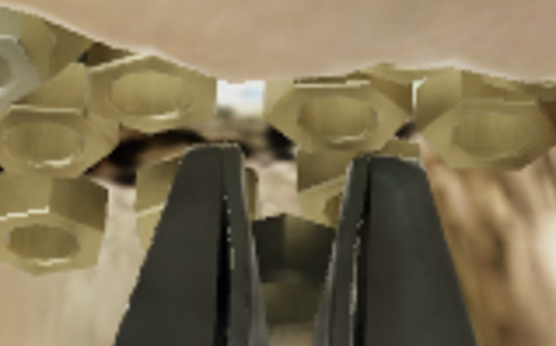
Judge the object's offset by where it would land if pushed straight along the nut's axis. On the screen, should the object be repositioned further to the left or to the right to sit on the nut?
It should be repositioned further to the left.
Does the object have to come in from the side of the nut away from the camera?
Yes
